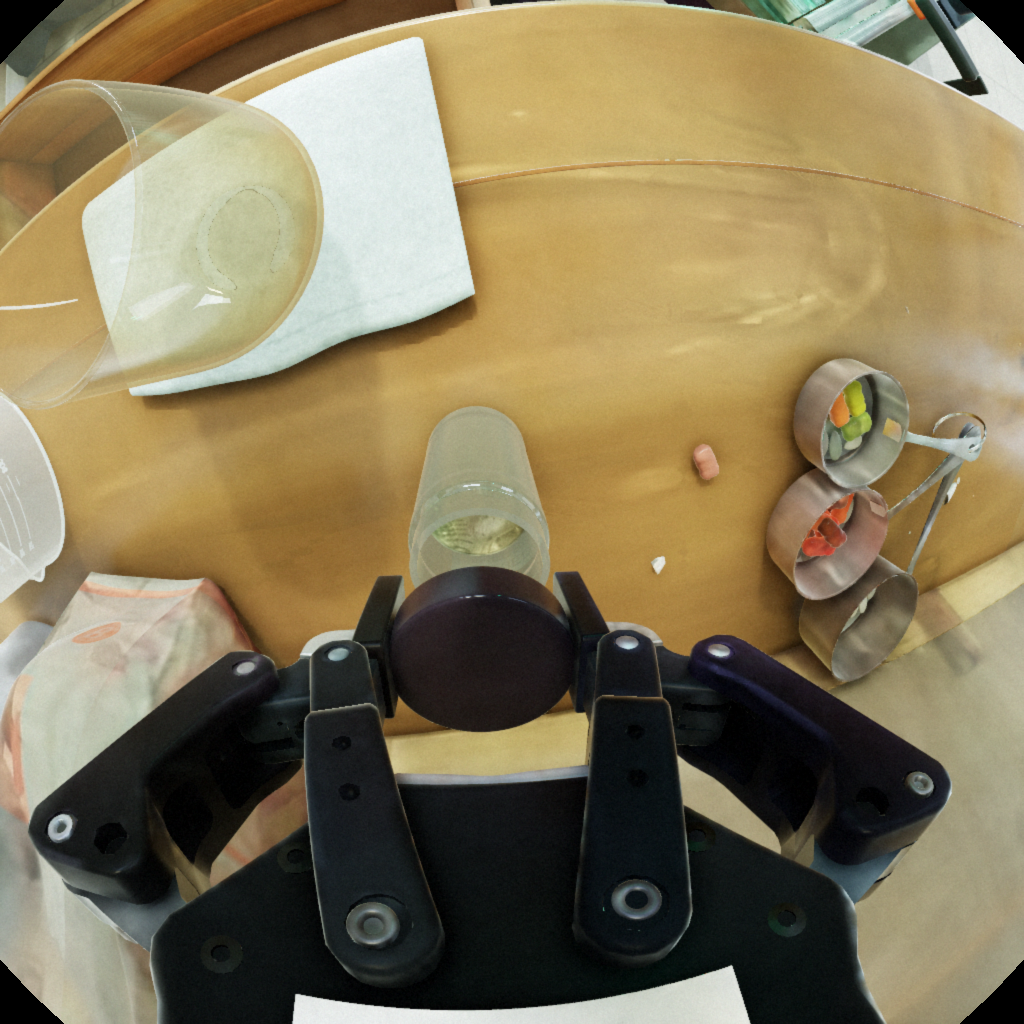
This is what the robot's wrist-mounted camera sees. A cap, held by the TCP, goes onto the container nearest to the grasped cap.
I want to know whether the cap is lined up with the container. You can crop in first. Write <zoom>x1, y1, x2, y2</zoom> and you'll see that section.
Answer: <zoom>320, 430, 660, 770</zoom>
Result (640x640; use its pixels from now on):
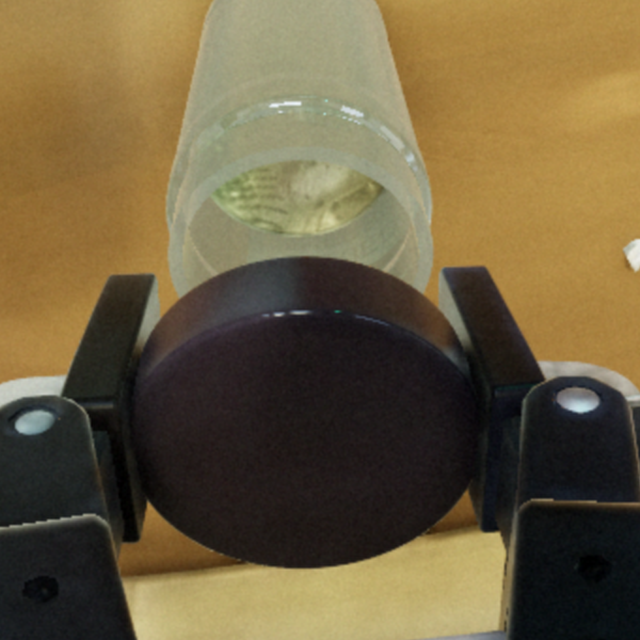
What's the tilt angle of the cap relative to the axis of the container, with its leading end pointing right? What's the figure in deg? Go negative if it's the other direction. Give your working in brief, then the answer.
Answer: Leading end at (303, 397)
10 mm back along its center line: (305, 448)
If it were straight, that would be at (305, 453)
The difference has a component of 0.0 px left
At about 8.1 px/mm, that's 0.0 / 8.1 = 0.0 mm
Its tail end leans asin(0.0 / 10) = 0° that way
Final answer: 0
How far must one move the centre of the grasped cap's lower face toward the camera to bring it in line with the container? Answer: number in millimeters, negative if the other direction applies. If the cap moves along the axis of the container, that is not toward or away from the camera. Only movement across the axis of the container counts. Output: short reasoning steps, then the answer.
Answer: Leading end at (303, 397), container at (301, 263)
Gap along the axis ≈ 19.2 mm
Pushed straight on, it lands at (299, 306)
Its miss has a component of 43.0 px away from the camera
Scale that way ≈ 5.37 px/mm
Offset = 43.0 / 5.37 = 8.0 mm
Final answer: 8.0
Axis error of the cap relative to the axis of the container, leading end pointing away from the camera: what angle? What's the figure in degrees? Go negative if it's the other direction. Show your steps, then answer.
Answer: If it were straight, the cap would be seen about 45° from end-on
It's seen about 40° from end-on
Its tail end leans 45 - 40 = 5° toward the camera, so its leading end points away from the camera
Final answer: 5
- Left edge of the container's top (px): (167, 267)
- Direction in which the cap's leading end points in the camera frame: [-0.08, -0.41, 0.91]
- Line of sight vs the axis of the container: 36°
